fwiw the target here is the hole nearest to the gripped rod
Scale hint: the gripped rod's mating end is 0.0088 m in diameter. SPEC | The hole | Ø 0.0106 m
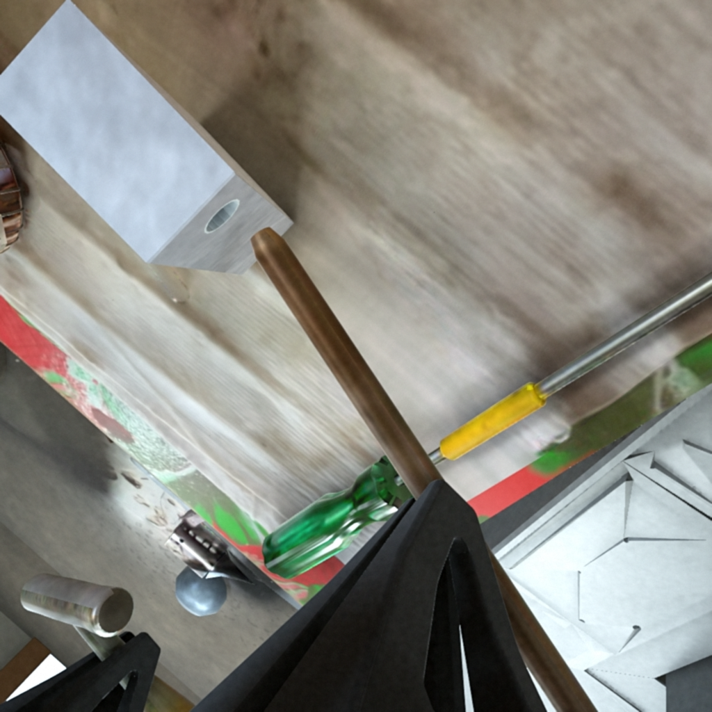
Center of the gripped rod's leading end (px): (260, 234)
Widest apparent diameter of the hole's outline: 43 px
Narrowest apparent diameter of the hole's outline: 12 px
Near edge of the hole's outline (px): (217, 212)
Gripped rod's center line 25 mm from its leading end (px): (314, 316)
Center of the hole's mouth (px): (222, 216)

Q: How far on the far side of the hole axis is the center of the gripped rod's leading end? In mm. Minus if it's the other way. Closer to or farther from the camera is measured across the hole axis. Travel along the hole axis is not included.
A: 1.8
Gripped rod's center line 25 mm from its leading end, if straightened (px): (328, 305)
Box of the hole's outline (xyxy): [206, 201, 237, 231]

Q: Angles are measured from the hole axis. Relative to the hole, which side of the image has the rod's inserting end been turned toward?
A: Right

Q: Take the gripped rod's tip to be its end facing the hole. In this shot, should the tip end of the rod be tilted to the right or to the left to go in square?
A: It should be tilted to the left.
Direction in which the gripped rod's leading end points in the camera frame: [-0.55, -0.83, 0.00]
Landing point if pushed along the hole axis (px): (234, 207)

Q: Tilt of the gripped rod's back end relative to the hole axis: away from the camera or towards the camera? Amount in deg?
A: 4° towards
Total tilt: 11°
